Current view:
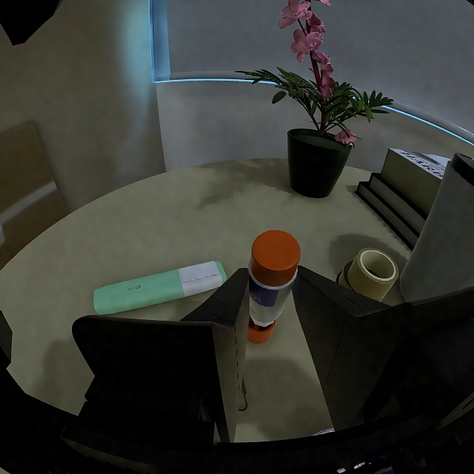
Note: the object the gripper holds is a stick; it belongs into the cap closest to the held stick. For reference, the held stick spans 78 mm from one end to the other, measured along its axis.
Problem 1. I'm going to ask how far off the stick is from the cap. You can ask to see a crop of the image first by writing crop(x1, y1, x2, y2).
crop(190, 240, 310, 360)
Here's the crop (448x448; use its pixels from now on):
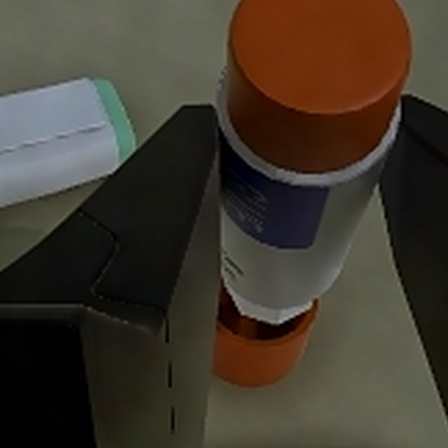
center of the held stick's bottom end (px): [272, 278]
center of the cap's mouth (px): [259, 296]
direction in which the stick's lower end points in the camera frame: [0.04, 0.59, 0.80]
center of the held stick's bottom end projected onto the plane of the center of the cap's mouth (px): [268, 296]
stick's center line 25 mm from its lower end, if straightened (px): [292, 196]

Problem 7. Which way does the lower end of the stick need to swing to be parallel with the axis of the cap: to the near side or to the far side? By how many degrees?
13.4° to the near side
